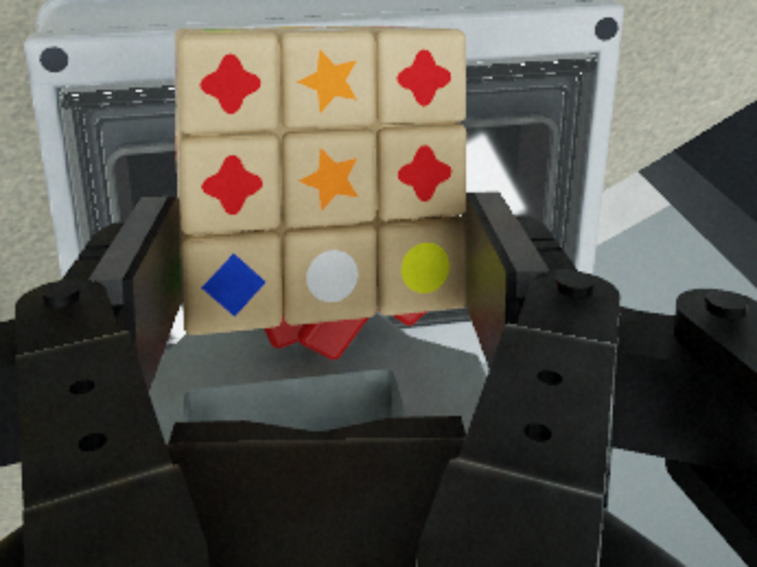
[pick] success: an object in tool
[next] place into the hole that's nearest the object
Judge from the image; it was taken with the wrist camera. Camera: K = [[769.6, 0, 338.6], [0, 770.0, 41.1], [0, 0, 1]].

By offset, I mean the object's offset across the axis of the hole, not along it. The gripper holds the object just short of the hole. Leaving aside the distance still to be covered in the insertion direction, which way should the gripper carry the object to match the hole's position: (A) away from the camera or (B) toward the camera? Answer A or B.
B

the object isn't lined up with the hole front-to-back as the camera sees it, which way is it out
back, away from the camera

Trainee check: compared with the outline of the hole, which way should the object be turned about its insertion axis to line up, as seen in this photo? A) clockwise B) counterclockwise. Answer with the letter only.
A

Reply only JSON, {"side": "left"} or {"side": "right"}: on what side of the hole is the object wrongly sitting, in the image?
{"side": "right"}

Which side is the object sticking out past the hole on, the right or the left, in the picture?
right

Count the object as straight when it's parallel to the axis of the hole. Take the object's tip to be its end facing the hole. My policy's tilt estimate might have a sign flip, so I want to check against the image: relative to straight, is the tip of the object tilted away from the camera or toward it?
The tip is tilted toward the camera.

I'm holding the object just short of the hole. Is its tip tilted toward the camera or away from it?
Toward the camera.

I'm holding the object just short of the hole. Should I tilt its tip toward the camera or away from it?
Away from the camera.
